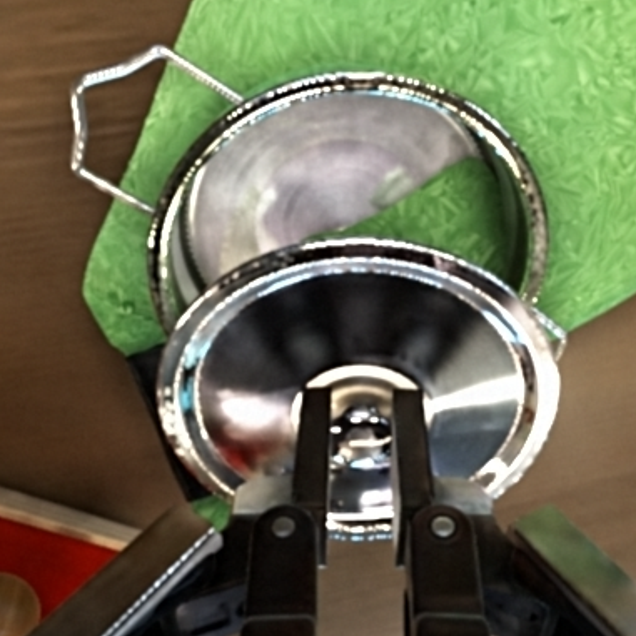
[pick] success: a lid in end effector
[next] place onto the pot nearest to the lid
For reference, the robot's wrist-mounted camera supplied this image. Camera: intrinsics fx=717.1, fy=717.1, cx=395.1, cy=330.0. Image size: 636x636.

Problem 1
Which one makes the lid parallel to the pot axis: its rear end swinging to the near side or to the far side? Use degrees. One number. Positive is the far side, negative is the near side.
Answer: -1

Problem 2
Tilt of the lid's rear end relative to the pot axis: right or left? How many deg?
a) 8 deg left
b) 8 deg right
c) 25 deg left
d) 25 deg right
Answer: a

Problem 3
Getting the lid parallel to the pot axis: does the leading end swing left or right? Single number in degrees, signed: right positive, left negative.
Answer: -8

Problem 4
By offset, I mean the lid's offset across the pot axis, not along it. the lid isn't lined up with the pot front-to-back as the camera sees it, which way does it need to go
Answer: forward, toward the camera

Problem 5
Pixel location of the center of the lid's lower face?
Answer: (360, 406)

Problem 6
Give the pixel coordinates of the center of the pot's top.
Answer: (357, 277)

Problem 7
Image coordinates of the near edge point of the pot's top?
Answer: (313, 74)

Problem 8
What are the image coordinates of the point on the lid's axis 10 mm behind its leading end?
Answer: (360, 434)

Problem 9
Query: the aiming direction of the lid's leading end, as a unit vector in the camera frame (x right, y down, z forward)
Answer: [-0.04, -0.60, 0.80]

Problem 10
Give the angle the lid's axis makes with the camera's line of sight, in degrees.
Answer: 43

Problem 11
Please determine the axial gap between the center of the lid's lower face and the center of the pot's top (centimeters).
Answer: 1.29

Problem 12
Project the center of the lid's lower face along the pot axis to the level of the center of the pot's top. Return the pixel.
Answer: (354, 375)
